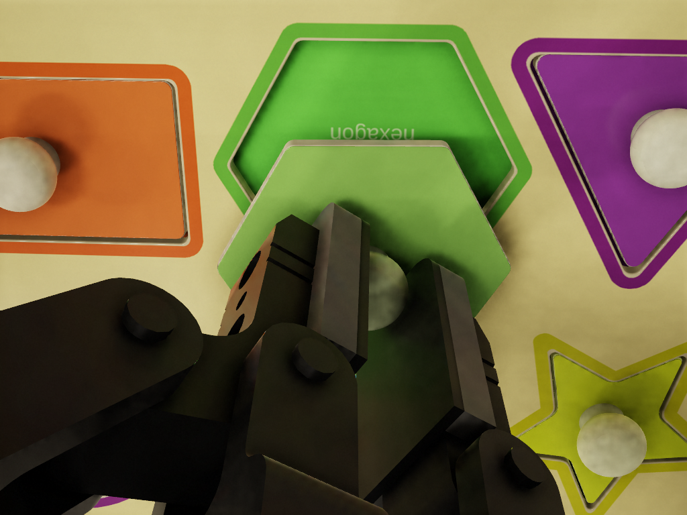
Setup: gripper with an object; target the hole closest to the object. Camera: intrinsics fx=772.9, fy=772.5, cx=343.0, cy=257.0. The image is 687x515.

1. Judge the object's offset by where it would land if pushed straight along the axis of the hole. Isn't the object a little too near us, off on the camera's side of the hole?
No
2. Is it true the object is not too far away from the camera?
No
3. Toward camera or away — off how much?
12.9 mm away from the camera.
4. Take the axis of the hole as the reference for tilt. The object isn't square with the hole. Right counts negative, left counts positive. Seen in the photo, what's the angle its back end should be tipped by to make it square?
4°
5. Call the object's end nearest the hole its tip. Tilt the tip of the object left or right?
Right
